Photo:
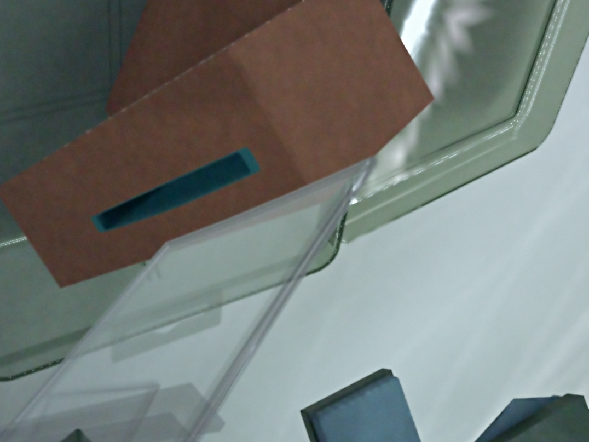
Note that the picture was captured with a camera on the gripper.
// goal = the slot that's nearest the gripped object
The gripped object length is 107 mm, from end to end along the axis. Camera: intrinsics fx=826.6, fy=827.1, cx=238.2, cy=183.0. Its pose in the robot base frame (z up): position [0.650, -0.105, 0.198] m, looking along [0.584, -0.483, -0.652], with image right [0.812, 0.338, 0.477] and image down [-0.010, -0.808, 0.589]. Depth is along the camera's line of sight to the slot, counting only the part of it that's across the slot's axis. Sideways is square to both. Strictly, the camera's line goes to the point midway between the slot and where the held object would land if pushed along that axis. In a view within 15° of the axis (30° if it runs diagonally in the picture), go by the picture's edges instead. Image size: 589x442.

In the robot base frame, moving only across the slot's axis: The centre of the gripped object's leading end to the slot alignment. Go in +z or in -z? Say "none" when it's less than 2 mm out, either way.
-z
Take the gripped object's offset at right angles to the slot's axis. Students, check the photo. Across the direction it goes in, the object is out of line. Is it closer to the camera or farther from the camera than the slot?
Closer
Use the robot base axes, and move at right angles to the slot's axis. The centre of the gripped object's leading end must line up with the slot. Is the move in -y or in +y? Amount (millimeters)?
-y, 21.9 mm
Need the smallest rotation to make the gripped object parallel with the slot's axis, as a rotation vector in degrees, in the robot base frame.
[3, -10, -1]
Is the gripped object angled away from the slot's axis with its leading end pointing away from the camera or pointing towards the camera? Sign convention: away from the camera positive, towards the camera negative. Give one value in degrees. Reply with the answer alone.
5
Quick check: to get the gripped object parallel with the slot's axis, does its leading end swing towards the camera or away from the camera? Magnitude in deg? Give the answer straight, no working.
towards, 5 degrees
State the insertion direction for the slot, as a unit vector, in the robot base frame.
[0.86, 0.28, -0.42]
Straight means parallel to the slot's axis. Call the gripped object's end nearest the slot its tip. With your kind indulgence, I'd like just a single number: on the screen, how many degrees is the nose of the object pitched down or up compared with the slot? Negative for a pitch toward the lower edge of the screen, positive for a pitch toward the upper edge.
+9°
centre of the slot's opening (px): (165, 197)
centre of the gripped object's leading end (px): (261, 206)
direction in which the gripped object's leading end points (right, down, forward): [0.44, -0.56, 0.70]
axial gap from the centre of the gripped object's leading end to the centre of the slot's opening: 8.1 mm
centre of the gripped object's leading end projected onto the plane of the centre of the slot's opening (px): (287, 184)
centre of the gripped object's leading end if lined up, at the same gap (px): (139, 217)
